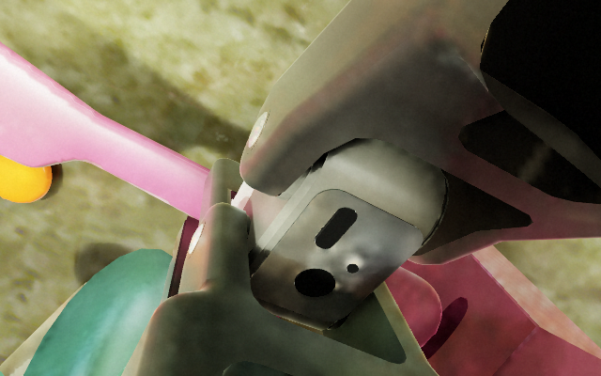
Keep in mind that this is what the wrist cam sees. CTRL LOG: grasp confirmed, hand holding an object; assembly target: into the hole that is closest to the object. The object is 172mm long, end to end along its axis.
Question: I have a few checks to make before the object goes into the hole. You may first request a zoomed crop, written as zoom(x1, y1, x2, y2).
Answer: zoom(380, 206, 550, 376)
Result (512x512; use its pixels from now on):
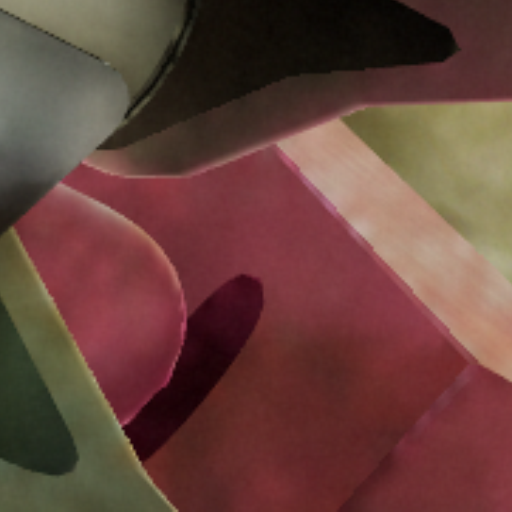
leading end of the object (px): (158, 390)
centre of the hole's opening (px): (182, 373)
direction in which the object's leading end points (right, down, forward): [0.84, 0.51, 0.18]
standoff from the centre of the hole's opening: 0.88 cm
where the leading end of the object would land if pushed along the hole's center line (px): (233, 425)
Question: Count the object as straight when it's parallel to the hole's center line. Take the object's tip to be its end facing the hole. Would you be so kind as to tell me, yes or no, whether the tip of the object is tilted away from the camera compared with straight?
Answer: No
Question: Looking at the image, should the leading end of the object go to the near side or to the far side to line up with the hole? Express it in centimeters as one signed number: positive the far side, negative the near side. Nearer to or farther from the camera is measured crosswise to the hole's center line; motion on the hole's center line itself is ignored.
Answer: 0.85
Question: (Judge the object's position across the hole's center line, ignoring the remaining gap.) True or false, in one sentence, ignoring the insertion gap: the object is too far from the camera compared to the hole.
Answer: False, it is not too far from the camera.
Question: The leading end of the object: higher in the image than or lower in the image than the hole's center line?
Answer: lower
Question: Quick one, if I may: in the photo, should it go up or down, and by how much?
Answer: Up, 2.2 mm
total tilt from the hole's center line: 8°
